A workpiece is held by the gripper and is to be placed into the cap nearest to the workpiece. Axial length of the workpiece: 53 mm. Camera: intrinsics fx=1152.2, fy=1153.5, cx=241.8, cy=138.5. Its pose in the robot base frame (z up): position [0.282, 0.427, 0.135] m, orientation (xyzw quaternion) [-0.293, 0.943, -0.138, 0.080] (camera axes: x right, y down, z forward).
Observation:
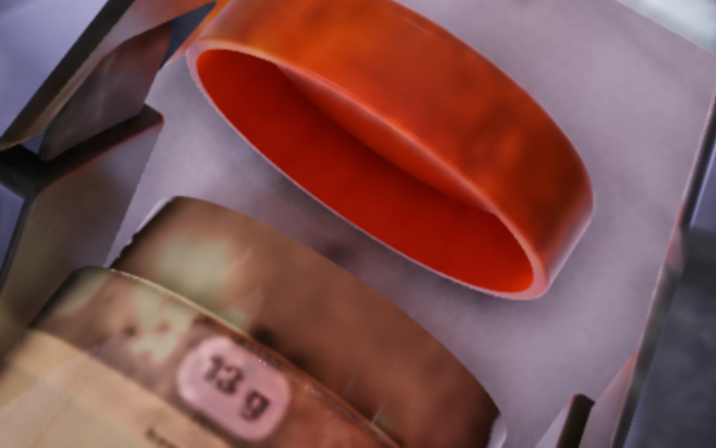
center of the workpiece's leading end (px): (321, 326)
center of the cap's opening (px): (357, 175)
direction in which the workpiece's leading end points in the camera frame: [0.56, -0.76, 0.33]
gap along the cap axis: 14.9 mm
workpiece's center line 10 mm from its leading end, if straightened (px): (262, 413)
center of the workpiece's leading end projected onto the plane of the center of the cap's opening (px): (405, 202)
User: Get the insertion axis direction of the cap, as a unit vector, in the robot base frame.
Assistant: [0.00, -1.00, -0.01]
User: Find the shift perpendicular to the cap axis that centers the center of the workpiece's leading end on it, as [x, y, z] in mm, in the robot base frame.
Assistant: [5.6, 0.0, -1.1]
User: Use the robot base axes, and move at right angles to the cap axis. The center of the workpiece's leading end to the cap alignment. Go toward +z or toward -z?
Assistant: -z
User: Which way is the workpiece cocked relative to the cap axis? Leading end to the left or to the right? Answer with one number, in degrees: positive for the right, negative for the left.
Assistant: 0
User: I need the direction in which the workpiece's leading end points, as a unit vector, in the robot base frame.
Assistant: [0.02, -0.99, -0.12]
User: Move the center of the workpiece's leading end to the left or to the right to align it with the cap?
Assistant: left
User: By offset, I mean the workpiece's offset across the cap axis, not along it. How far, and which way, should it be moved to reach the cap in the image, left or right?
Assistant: 5.5 mm left
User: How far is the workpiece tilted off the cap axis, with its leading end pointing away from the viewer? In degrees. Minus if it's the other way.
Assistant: 7
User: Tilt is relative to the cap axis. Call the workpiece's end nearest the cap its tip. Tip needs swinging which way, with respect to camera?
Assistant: Toward the camera.
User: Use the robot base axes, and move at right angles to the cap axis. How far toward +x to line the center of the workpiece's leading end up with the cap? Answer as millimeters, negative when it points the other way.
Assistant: 5.6
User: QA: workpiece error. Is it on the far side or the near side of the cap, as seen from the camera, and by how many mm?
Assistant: Near side, 1.8 mm
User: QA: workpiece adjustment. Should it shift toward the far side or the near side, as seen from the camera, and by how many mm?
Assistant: Far side, 1.8 mm
